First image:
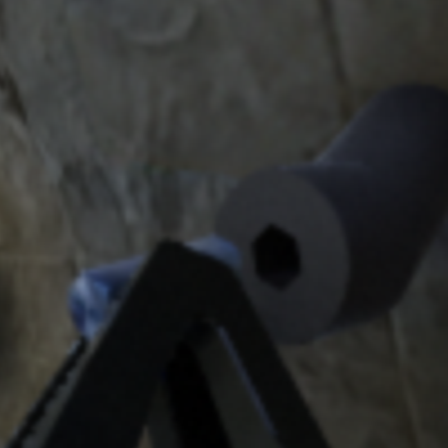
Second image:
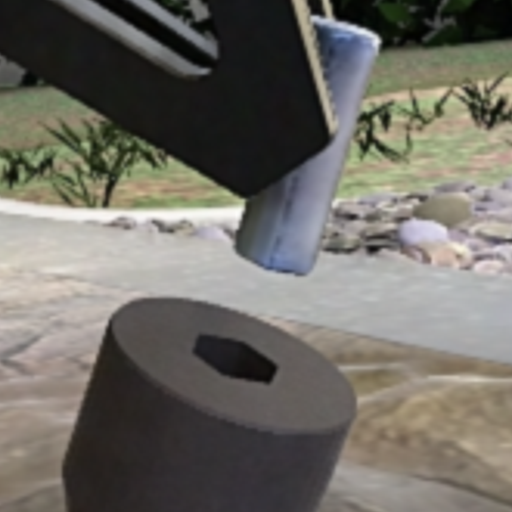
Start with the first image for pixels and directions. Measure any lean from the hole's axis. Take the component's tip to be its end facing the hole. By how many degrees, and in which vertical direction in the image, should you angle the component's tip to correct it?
4° down
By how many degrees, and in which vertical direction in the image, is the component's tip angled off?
4° up
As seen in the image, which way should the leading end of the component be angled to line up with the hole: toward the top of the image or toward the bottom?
bottom
